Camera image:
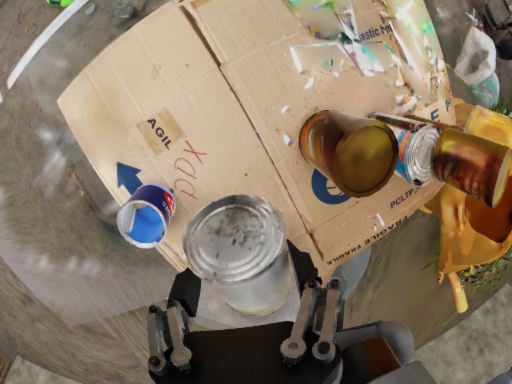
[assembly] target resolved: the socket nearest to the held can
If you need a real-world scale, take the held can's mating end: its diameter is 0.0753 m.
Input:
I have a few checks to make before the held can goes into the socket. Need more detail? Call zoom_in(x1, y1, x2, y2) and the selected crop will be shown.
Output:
zoom_in(180, 190, 340, 350)
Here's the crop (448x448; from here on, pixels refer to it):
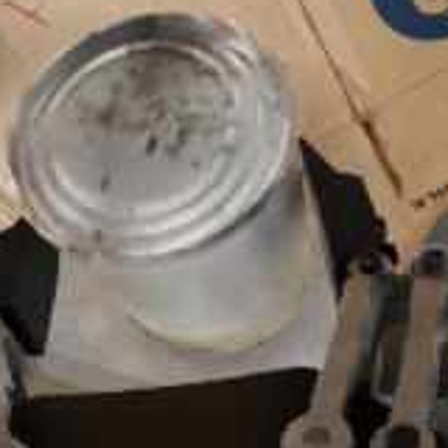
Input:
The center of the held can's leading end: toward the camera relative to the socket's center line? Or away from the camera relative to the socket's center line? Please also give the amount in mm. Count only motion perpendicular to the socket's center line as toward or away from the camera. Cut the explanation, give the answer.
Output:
toward, 8.3 mm
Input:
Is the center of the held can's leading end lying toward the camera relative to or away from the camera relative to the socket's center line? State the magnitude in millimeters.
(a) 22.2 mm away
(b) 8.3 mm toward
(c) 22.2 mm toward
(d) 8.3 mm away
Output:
b
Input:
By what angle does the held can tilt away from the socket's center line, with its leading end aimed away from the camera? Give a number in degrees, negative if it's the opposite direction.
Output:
7
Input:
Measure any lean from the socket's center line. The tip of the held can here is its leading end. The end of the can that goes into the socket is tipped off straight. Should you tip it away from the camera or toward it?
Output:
toward
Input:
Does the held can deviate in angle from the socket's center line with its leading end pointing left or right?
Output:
right
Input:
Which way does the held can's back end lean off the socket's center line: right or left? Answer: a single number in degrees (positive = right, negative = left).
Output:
-13
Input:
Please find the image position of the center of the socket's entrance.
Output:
[208, 270]
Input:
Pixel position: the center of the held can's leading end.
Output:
[211, 258]
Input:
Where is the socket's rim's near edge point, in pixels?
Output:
[188, 356]
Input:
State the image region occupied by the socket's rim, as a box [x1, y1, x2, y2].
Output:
[114, 194, 299, 356]
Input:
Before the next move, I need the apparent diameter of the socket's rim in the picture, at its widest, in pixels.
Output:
186 px
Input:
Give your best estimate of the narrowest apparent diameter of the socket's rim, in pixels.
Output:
161 px
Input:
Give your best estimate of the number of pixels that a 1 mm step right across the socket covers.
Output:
2.4
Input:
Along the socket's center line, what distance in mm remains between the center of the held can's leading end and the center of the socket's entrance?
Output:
Hard to tell from this far: about 18 to 46 mm. A closer look would help.
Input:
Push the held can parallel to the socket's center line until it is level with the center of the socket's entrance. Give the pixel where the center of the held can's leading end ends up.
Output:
[205, 288]
